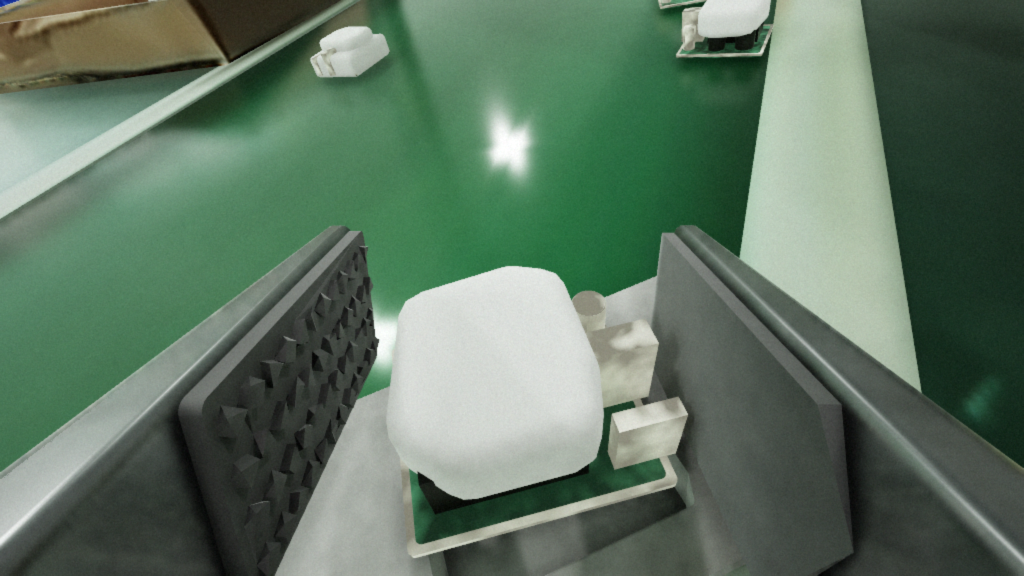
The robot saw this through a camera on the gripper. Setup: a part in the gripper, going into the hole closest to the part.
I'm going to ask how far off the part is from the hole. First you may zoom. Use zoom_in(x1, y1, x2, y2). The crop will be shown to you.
zoom_in(310, 96, 790, 576)
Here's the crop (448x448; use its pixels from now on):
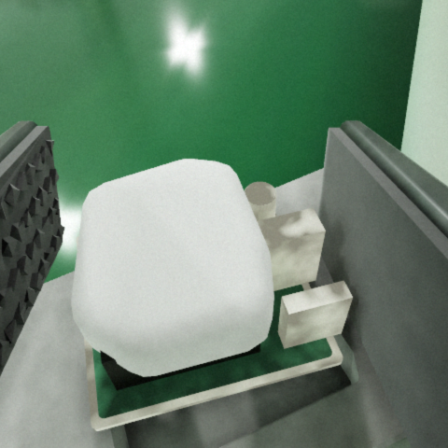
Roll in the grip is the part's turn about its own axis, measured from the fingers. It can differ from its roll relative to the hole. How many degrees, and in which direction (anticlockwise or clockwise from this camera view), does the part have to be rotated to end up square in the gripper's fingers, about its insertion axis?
13°, clockwise
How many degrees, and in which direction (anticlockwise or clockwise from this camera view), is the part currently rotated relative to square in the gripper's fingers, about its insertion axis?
13°, anticlockwise
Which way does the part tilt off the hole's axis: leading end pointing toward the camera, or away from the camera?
Away
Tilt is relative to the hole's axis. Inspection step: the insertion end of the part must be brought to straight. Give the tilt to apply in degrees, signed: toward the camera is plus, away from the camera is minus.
5°
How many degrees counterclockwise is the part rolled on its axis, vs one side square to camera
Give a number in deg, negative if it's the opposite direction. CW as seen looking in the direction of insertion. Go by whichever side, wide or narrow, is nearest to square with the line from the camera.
6
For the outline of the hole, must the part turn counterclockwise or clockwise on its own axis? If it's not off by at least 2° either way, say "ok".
Counterclockwise
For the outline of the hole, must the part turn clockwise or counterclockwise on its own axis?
Counterclockwise
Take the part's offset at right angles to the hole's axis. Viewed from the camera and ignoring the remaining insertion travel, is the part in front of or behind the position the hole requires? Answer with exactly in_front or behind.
behind
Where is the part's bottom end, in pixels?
(197, 294)
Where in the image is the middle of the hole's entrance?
(207, 331)
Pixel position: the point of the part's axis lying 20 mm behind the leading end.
(188, 229)
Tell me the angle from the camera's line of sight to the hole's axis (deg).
30°
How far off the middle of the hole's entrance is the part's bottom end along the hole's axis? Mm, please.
8.6 mm
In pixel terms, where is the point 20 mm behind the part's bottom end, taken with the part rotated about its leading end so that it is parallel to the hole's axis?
(174, 225)
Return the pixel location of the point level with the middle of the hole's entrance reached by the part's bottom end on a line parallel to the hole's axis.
(205, 317)
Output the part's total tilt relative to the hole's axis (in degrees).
7°
